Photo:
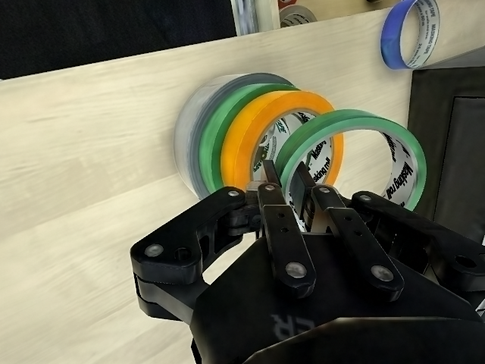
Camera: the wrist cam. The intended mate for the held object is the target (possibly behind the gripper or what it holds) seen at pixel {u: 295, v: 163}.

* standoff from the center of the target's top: 28.3 mm
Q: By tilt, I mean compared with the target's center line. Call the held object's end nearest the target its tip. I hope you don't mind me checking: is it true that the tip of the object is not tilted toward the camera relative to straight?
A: Yes
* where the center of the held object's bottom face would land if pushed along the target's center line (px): (309, 164)
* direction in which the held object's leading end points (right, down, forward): [-0.02, -0.42, 0.91]
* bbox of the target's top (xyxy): [234, 90, 343, 226]
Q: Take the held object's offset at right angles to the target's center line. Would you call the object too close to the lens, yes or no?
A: No
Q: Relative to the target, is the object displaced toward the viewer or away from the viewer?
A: Away from the viewer
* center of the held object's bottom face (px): (336, 175)
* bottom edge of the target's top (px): (270, 226)
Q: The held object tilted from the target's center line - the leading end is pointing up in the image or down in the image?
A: up
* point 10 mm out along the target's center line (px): (304, 167)
